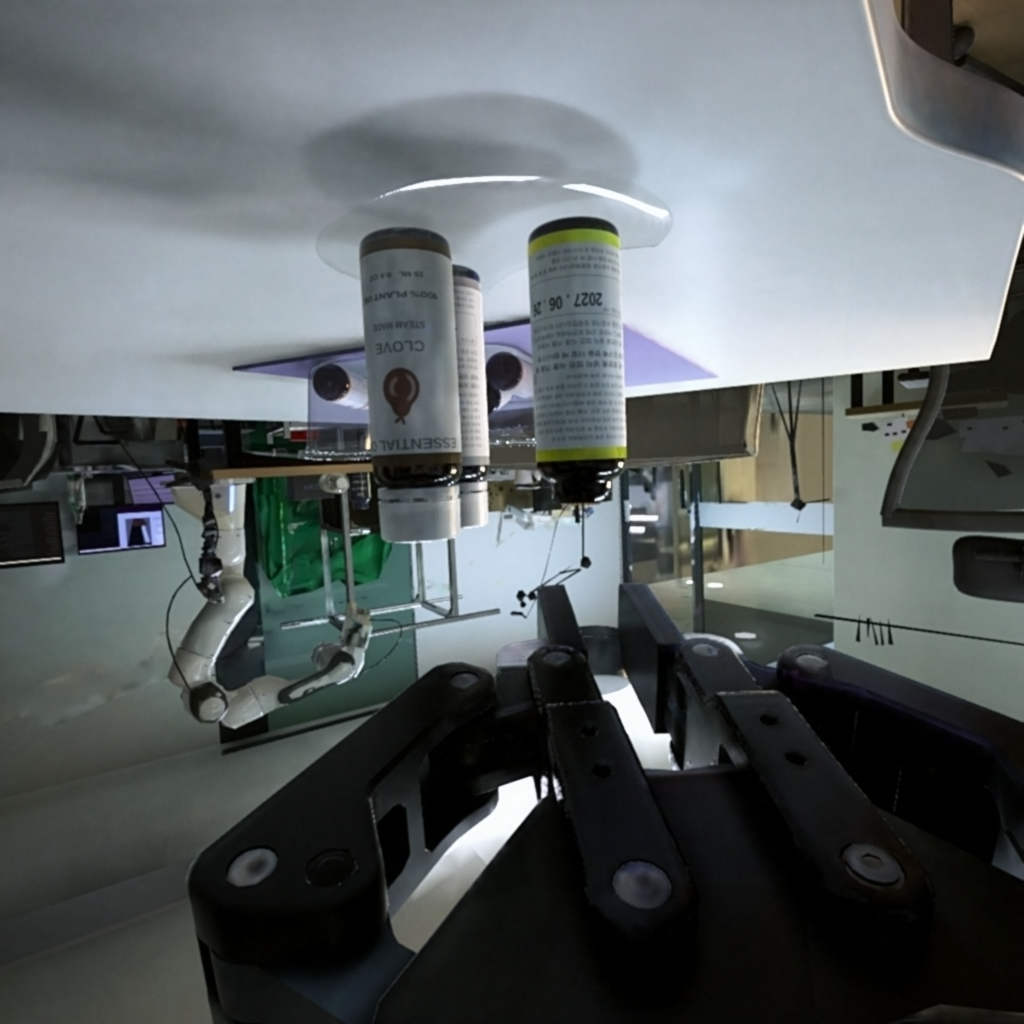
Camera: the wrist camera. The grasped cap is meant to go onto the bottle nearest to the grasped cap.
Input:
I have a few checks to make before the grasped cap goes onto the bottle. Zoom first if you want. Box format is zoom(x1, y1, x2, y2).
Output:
zoom(470, 460, 710, 700)
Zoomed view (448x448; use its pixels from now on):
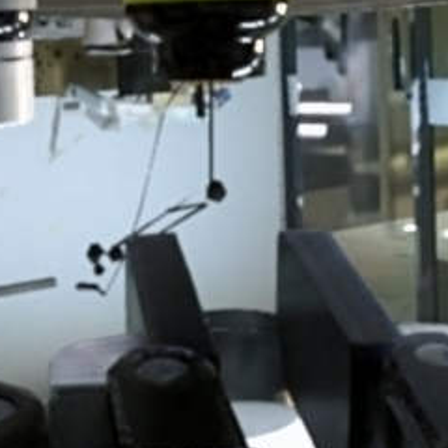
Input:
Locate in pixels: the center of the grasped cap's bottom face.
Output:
(218, 332)
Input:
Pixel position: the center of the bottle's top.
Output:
(210, 77)
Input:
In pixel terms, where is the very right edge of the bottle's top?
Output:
(267, 74)
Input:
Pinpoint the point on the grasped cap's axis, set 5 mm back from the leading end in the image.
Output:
(221, 365)
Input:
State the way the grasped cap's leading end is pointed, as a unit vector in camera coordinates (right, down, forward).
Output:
[-0.05, -0.86, 0.51]
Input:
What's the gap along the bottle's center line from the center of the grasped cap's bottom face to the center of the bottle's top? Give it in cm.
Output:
3.93 cm
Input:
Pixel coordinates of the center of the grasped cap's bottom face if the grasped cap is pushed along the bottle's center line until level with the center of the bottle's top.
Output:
(208, 74)
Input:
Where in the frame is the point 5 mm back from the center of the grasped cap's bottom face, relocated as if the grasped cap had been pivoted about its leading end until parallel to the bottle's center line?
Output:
(219, 365)
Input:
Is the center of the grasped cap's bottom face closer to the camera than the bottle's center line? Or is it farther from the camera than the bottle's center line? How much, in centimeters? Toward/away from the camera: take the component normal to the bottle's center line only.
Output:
Unclear from this view: probably between 0.10 cm closer and 1.60 cm farther. A closer look or another angle would help.
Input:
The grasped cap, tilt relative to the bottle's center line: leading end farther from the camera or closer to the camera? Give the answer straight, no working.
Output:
Farther
